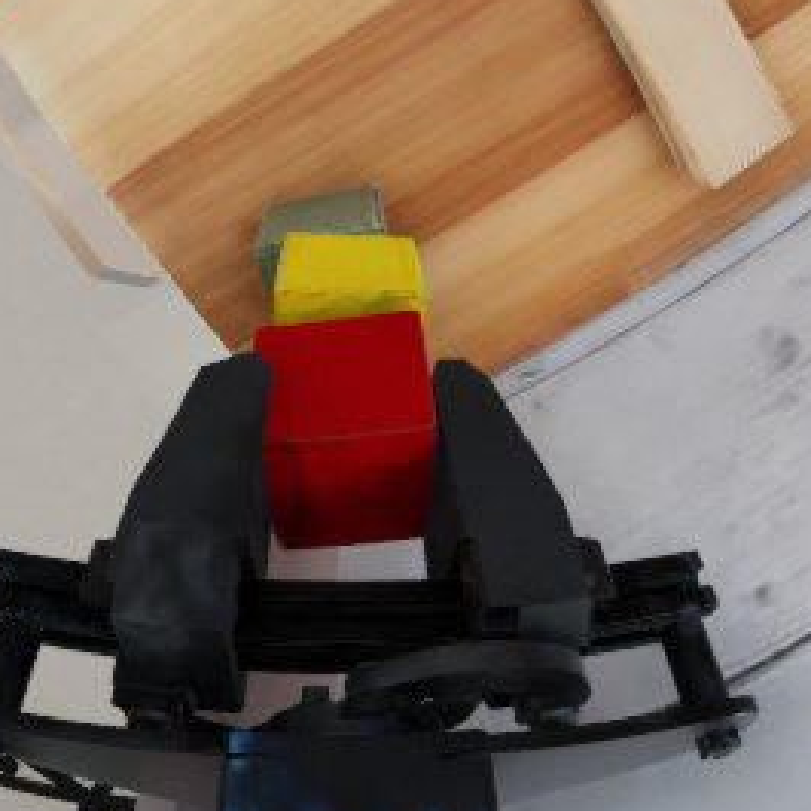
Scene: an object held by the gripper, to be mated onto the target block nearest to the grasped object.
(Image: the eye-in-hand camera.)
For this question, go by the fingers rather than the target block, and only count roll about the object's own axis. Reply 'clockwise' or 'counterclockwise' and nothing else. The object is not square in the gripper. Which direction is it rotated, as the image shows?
counterclockwise
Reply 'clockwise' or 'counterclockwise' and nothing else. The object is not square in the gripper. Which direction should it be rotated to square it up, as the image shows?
clockwise
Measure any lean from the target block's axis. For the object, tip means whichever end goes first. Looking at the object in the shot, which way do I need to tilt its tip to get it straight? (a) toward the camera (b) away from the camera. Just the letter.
b
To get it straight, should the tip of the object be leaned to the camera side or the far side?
Lean it 8° to the far side.
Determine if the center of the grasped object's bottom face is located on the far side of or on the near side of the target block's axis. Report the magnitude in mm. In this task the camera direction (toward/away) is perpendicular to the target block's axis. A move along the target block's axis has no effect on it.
0.3 mm to the far side
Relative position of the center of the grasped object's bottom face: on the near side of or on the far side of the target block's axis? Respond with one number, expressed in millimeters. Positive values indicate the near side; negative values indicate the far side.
-0.3
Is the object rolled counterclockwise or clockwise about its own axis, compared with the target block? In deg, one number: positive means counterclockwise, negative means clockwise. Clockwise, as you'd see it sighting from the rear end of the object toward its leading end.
11
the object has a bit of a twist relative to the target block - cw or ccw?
ccw
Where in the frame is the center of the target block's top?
(347, 357)
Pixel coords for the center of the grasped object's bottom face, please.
(347, 376)
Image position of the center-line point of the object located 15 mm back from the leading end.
(348, 434)
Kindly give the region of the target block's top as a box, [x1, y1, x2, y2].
[273, 288, 428, 418]
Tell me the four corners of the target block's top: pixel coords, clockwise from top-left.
(273, 288), (428, 294), (415, 418), (274, 413)
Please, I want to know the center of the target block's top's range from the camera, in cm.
13.8 cm
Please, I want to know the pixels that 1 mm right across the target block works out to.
5.2
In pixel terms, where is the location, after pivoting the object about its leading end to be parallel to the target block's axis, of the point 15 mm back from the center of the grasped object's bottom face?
(348, 425)
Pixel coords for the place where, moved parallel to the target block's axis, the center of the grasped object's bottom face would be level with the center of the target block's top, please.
(347, 359)
